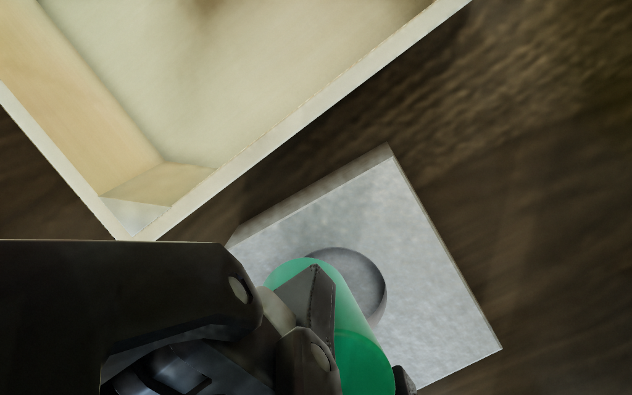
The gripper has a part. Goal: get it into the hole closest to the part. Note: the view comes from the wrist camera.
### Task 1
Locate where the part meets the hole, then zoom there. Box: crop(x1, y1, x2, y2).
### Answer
crop(160, 95, 460, 395)
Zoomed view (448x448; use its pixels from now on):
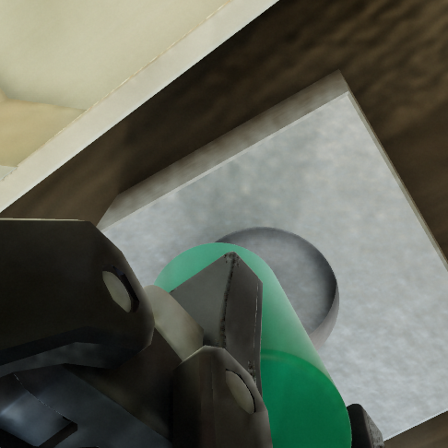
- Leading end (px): [215, 308]
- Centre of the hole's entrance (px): [262, 300]
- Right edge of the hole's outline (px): [339, 310]
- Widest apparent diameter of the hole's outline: 154 px
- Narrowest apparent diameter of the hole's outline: 144 px
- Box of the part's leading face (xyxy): [147, 241, 282, 373]
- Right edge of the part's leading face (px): [282, 313]
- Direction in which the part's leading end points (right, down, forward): [-0.10, -0.14, 0.98]
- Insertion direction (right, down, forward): [0.06, -0.23, 0.97]
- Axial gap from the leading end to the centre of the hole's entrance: 9 mm
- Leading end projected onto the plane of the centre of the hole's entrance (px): [218, 290]
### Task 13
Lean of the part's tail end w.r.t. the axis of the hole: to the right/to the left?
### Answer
Right
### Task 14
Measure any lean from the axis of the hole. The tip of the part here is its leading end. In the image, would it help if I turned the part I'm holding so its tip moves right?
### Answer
Yes
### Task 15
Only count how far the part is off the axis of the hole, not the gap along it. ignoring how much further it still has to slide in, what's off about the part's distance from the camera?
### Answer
it's too close
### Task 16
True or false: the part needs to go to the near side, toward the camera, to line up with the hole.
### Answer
False
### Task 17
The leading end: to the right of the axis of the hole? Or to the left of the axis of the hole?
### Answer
Left
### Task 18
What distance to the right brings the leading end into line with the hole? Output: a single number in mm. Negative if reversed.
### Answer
10
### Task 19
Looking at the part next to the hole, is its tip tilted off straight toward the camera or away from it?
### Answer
Its tip is tilted off away from the camera.
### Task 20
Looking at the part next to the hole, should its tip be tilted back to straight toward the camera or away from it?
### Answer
Its tip should be tilted back toward the camera.
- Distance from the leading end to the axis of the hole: 10 mm
